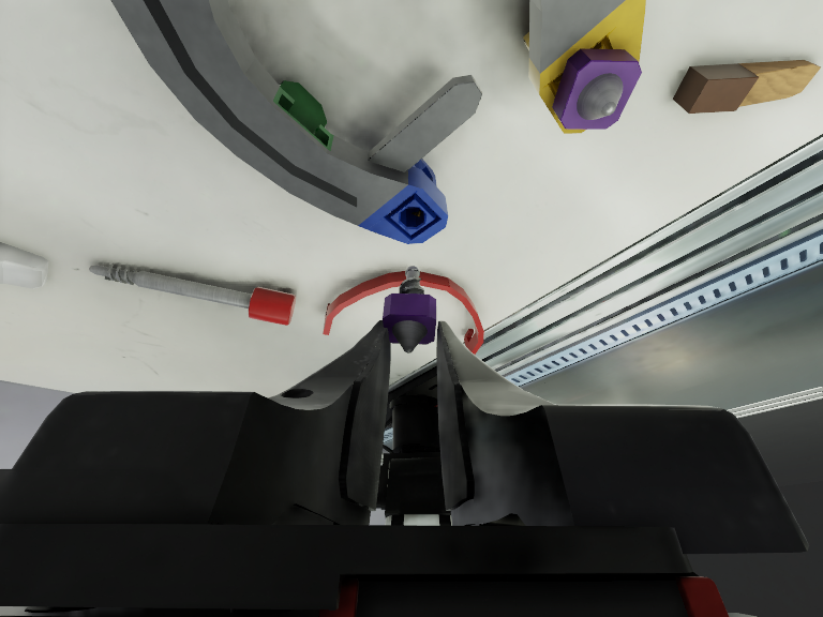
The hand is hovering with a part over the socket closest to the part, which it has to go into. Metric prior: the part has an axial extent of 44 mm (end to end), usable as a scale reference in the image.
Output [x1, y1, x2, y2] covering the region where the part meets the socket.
[340, 170, 490, 320]
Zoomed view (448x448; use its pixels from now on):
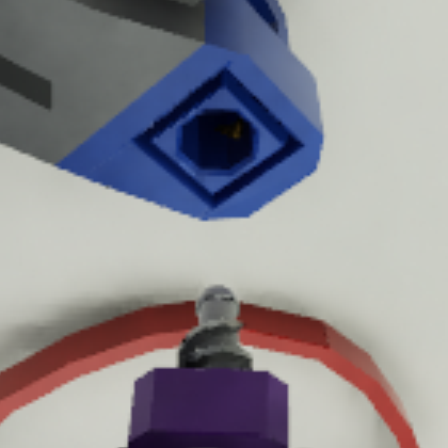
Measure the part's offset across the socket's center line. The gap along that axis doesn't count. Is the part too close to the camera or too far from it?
Too far
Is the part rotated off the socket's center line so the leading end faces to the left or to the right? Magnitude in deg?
Right, 4°
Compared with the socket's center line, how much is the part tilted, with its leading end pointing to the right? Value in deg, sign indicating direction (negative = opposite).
4
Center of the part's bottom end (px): (218, 296)
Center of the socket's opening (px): (217, 143)
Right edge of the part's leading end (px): (238, 296)
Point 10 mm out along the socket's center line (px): (219, 184)
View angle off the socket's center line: 39°
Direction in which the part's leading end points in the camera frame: [0.04, -0.79, 0.61]
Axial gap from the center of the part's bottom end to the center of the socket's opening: 2.52 cm
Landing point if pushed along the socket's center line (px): (212, 187)
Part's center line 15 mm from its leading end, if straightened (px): (221, 370)
